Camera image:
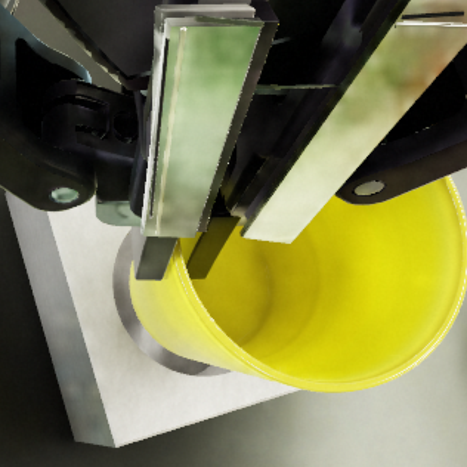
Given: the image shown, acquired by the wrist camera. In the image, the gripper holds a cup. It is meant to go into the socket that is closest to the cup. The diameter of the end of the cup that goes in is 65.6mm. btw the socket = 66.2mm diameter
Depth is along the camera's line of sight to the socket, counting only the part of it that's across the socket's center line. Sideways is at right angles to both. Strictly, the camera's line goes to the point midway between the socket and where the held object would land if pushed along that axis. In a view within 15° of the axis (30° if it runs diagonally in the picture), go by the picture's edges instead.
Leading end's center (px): (201, 286)
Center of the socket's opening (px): (199, 286)
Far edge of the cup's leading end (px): (264, 257)
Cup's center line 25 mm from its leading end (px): (228, 273)
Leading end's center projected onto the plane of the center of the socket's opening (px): (199, 287)

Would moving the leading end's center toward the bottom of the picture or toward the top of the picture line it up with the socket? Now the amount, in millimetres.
0.2 mm up

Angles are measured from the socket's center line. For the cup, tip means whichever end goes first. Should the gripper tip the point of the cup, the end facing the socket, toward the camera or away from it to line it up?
Toward the camera

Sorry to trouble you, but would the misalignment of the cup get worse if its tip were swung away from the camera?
Yes

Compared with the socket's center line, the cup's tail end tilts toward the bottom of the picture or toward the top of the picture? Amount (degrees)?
0°
